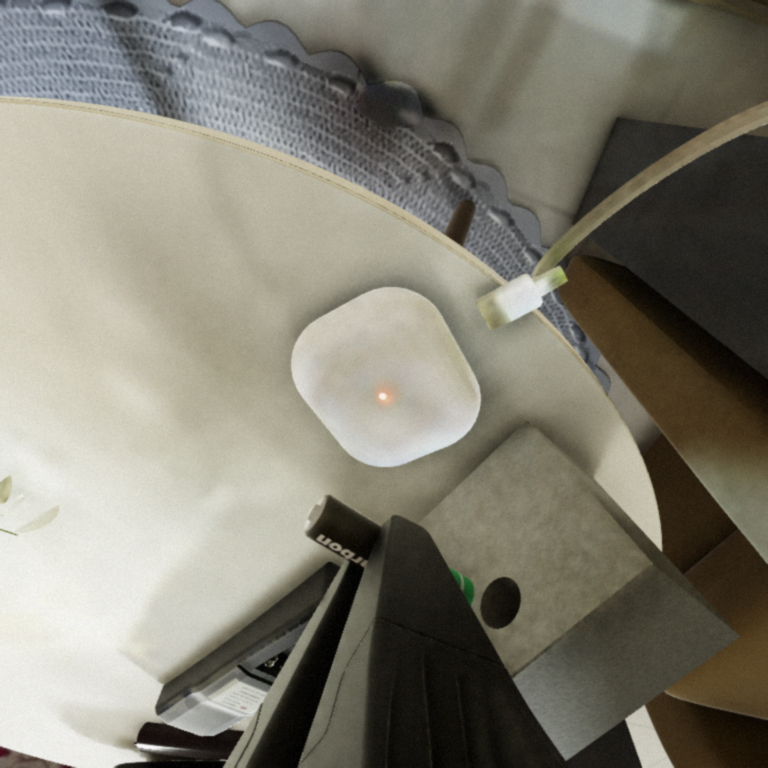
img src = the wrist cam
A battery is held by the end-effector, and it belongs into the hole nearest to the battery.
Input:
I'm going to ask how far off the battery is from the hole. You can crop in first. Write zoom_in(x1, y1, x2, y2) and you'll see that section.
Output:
zoom_in(320, 490, 540, 710)
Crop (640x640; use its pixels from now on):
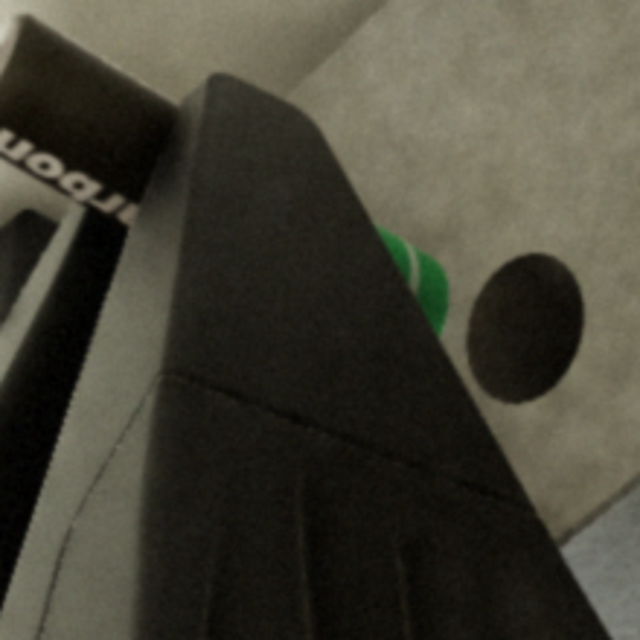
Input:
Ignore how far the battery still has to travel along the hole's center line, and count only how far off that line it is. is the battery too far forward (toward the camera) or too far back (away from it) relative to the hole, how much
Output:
too far forward, 1 mm
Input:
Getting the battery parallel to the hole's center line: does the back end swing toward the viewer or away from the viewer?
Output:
Toward
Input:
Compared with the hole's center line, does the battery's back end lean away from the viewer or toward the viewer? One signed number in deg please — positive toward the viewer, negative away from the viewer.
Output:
-7
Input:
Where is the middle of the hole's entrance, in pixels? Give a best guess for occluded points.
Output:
(523, 326)
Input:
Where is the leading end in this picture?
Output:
(412, 319)
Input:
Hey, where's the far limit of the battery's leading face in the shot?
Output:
(382, 299)
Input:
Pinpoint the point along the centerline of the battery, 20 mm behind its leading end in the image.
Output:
(225, 209)
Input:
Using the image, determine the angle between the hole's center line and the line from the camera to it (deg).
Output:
45
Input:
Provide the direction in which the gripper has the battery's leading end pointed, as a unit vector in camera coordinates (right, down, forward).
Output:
[0.79, 0.56, 0.24]
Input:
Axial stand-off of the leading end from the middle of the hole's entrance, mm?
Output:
12 mm
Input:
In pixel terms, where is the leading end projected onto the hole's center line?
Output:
(429, 266)
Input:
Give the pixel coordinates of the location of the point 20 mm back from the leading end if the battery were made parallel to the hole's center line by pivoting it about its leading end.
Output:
(240, 213)
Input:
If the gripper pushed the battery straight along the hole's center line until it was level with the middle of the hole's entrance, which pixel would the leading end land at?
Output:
(508, 378)
